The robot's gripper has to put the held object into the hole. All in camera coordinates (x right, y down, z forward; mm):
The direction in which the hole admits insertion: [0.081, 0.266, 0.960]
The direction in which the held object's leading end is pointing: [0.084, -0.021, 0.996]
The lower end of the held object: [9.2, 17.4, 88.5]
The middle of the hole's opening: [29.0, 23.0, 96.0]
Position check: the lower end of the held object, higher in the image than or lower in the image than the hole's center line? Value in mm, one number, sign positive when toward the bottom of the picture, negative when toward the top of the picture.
-3.4
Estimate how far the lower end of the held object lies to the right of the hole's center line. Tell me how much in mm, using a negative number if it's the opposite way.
-19.0
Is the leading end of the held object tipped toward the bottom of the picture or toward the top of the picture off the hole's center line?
Up
